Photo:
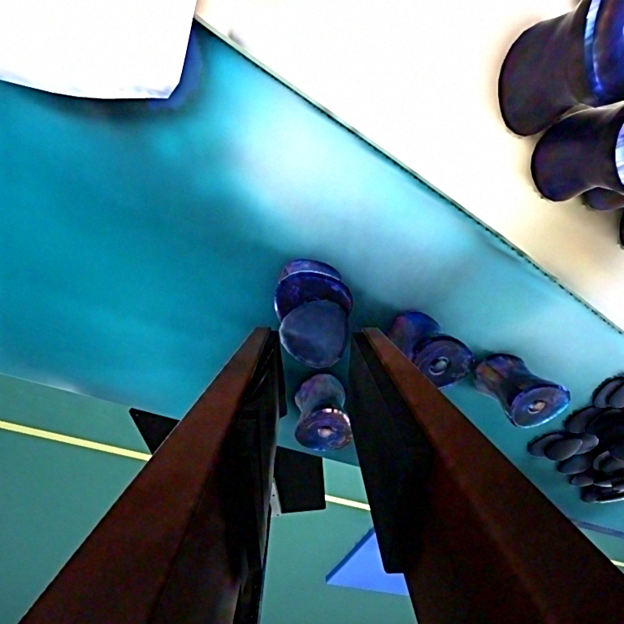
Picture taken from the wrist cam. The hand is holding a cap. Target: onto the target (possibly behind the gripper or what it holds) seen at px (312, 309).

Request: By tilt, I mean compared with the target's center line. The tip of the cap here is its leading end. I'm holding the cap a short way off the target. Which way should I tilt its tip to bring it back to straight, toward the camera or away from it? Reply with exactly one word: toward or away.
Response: toward
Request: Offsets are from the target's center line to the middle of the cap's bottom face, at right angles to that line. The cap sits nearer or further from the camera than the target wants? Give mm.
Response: Further, 6.2 mm.
